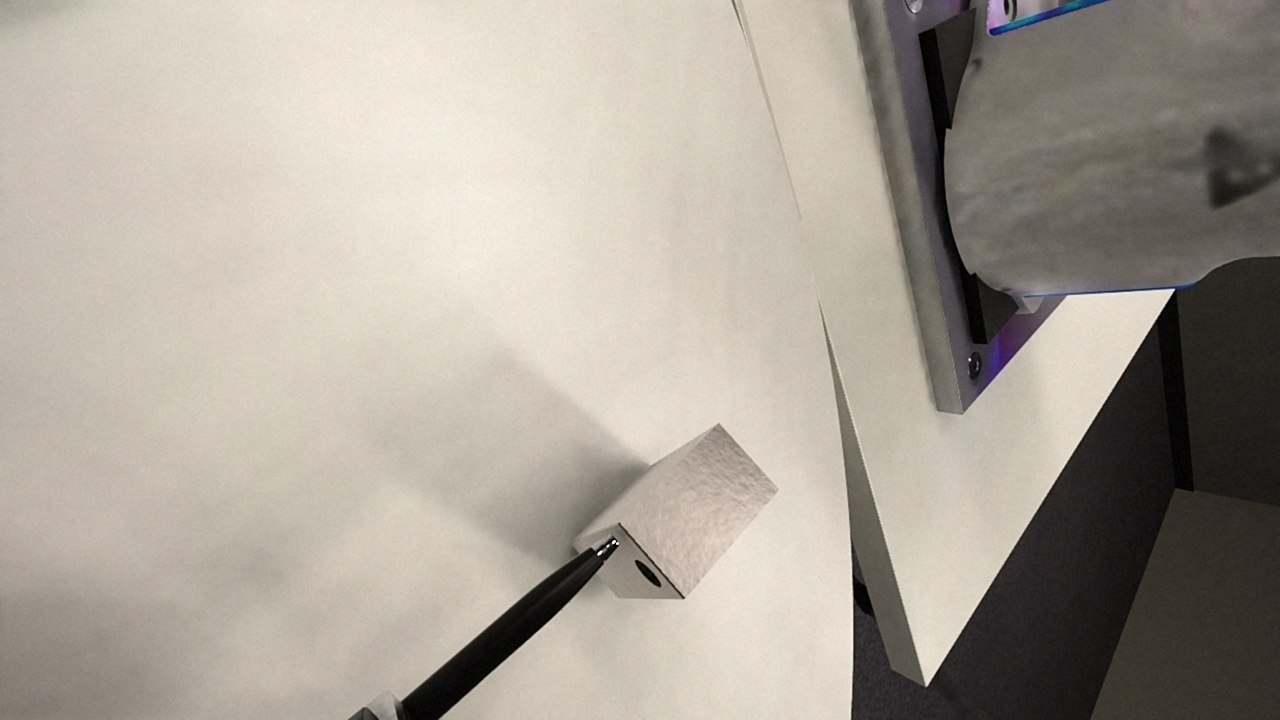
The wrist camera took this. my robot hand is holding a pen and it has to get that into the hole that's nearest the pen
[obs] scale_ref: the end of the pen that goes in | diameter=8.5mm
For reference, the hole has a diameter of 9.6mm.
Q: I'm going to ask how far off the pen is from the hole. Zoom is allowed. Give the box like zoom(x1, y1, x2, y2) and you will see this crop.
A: zoom(510, 470, 730, 690)
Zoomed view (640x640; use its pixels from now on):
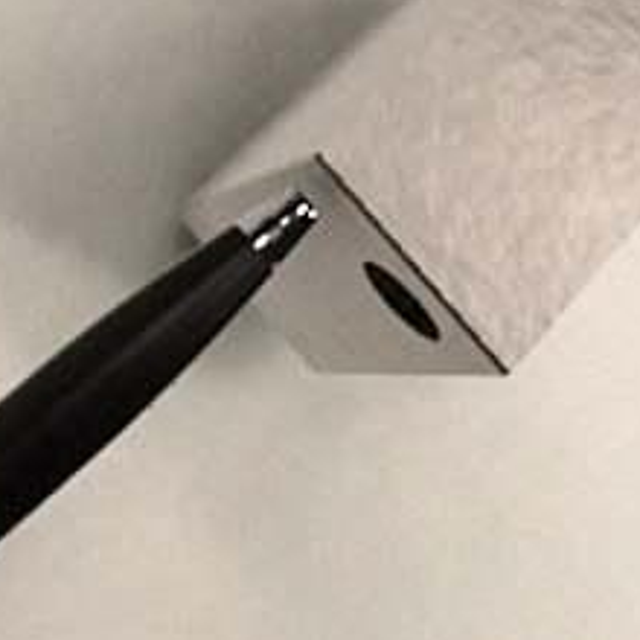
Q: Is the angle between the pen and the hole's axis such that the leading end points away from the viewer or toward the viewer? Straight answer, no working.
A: Toward
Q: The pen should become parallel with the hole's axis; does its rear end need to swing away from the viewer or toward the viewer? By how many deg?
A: Toward, 5 degrees
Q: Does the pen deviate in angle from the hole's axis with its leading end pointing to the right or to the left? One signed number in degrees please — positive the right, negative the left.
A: +4
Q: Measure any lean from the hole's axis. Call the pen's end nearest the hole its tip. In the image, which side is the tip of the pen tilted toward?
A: Right
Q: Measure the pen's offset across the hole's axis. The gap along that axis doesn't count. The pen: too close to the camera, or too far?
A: Too close
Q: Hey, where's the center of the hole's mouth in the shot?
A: x=401, y=301
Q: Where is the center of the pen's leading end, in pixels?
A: x=306, y=202
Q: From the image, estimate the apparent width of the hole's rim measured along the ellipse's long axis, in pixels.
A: 110 px
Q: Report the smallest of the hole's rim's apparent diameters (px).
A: 26 px
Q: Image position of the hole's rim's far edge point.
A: x=391, y=309
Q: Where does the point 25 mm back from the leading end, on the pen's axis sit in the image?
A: x=77, y=401
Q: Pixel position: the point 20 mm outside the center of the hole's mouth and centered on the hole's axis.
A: x=241, y=473
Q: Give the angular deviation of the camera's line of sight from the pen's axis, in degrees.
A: 81 degrees
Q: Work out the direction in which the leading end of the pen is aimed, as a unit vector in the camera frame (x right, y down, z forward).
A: [0.75, -0.55, 0.37]
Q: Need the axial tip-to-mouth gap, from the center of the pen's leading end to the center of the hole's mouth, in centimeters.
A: 0.1 cm
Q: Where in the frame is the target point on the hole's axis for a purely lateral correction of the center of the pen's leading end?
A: x=390, y=313
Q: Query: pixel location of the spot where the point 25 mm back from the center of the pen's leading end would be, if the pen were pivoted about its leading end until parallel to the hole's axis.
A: x=92, y=417
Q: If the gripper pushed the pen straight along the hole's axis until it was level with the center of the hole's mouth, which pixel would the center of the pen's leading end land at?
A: x=317, y=190
